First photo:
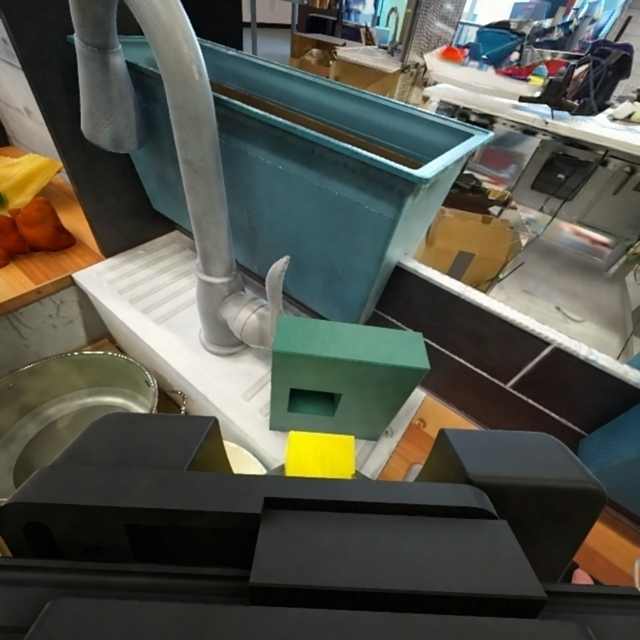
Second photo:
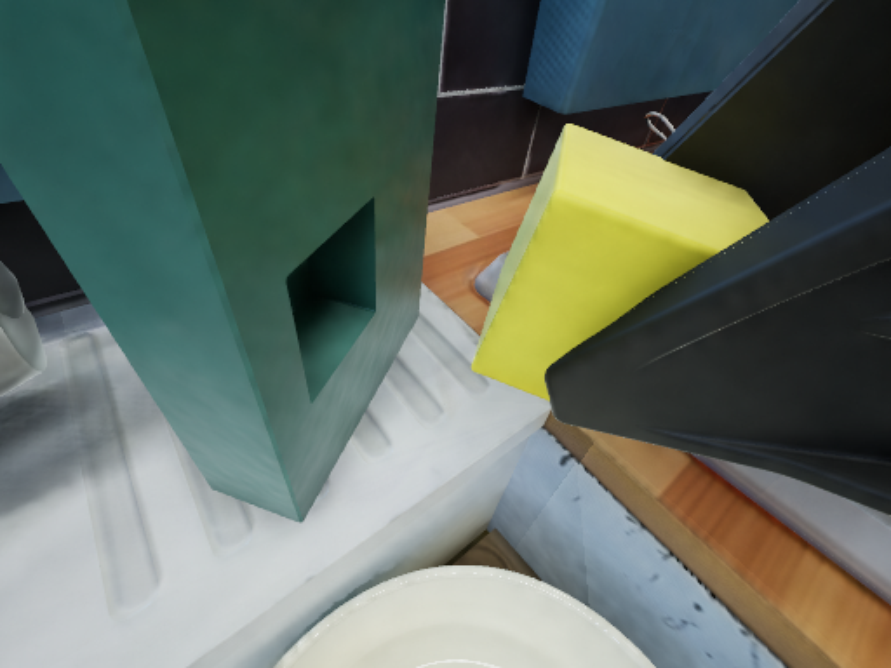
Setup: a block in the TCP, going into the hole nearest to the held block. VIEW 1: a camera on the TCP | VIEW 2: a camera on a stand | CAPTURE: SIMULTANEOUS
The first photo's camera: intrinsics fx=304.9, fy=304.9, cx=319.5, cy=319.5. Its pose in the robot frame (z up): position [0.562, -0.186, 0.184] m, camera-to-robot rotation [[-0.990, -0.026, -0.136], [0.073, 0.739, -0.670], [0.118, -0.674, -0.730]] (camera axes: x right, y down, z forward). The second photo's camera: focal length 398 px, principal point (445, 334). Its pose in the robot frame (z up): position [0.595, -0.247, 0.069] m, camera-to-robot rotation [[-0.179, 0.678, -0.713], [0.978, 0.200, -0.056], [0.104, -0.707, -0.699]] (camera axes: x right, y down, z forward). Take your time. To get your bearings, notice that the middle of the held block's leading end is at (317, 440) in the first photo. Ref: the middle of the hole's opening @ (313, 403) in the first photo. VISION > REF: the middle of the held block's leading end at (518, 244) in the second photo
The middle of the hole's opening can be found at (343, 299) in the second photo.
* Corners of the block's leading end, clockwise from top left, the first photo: (289, 430), (354, 435), (341, 449), (285, 445)
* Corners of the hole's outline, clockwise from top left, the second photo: (285, 278), (374, 195), (376, 312), (311, 405)
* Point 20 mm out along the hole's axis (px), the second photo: (440, 328)
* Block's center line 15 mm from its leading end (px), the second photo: (611, 280)
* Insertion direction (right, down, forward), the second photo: [-0.95, -0.28, 0.14]
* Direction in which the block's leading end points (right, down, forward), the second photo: [-0.93, -0.36, 0.02]
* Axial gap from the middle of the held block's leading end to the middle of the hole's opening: 29.7 mm
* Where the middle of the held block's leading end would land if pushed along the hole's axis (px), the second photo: (339, 199)
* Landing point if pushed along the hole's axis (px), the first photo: (320, 386)
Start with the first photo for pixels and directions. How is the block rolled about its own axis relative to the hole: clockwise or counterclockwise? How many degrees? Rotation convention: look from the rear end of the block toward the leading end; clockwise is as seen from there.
1° clockwise
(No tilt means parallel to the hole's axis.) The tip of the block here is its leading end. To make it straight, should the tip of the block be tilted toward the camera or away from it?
The tip should be tilted 9° away from the camera.
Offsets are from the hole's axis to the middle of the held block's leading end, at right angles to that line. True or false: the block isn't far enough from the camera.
True
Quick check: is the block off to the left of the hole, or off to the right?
It's off to the right.
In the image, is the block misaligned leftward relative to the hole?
No
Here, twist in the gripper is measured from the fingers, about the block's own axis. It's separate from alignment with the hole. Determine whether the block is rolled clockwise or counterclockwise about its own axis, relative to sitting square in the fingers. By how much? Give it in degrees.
7° clockwise
